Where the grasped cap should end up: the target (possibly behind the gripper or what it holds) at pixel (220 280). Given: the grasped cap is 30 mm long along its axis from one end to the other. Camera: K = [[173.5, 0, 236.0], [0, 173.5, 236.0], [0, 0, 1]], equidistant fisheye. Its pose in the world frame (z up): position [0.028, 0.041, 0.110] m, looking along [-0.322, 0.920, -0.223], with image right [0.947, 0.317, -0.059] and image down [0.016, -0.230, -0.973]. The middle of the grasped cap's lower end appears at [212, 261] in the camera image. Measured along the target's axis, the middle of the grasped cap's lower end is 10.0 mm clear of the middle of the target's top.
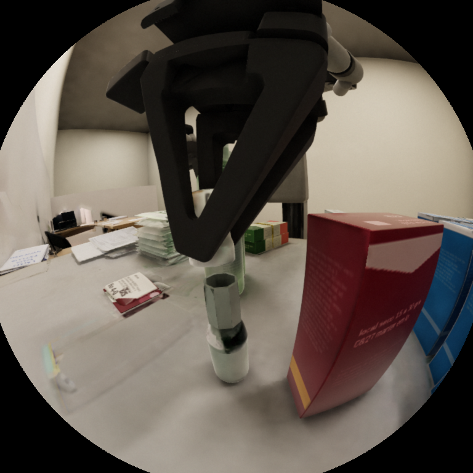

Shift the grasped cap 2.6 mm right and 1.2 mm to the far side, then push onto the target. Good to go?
Not yet. Swing the grasped cap's top 9 degrees to the near side, pivoting on its lower end. Then make that move, and slide it straight on.

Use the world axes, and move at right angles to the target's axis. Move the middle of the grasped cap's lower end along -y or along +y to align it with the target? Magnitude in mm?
+y, 2.3 mm

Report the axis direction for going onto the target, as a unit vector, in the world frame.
[0.00, 0.00, -1.00]

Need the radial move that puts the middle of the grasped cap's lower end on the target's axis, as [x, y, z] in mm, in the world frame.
[1.7, 2.3, 0.0]

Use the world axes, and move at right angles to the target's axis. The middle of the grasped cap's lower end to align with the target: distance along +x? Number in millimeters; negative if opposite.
1.7

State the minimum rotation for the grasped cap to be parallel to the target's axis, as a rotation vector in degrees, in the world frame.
[8, 5, 0]

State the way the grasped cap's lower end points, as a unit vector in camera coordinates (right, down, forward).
[0.09, 0.99, 0.06]

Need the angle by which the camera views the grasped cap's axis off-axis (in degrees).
79 degrees

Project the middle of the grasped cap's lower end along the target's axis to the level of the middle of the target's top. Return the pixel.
[214, 281]
